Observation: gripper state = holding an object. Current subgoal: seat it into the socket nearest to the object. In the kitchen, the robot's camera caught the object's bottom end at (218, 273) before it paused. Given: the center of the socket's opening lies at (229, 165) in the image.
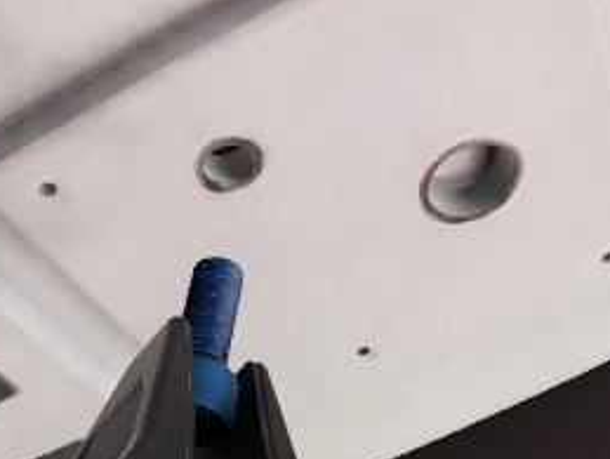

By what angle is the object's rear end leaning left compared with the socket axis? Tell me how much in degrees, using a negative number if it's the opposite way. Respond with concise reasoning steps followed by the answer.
Leading end at (218, 273)
10 mm back along its center line: (207, 323)
If it were straight, that would be at (229, 321)
The difference has a component of 21.4 px left
At about 6.7 px/mm, that's 21.4 / 6.7 = 3.2 mm
Its rear end leans asin(3.2 / 10) = 19° that way, so its leading end points right
Answer: 19
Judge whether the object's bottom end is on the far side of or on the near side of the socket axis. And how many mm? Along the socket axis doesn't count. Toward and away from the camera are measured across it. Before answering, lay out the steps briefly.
Leading end at (218, 273), socket at (229, 165)
Gap along the axis ≈ 26.4 mm
Pushed straight in, it lands at (195, 166)
Its miss has a component of 6.5 px to the near side
Scale that way ≈ 4.29 px/mm
Offset = 6.5 / 4.29 = 1.5 mm
Answer: Near side, 1.5 mm
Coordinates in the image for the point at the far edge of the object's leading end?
(223, 290)
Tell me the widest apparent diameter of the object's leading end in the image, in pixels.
51 px
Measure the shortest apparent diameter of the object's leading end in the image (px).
33 px
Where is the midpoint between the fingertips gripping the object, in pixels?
(199, 369)
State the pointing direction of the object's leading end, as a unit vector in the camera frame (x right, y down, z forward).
[0.18, -0.75, 0.63]
